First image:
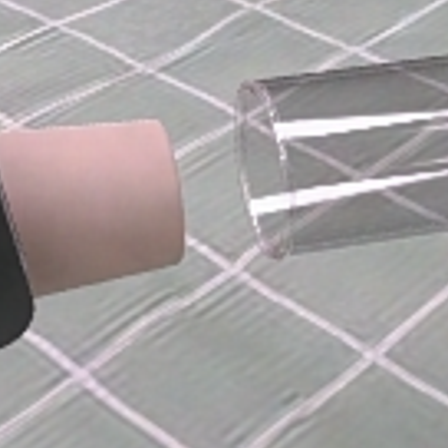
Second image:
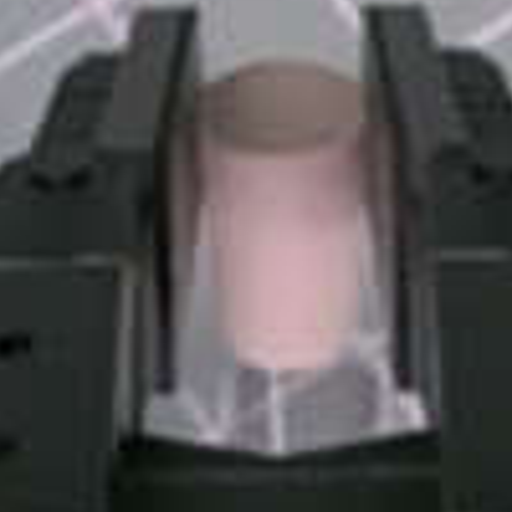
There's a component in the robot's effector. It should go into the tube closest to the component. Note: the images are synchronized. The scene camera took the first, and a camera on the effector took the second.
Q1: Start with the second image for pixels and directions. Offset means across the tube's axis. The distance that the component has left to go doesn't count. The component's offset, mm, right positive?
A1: -1.8 mm
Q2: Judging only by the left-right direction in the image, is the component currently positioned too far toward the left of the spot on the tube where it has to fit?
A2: Yes
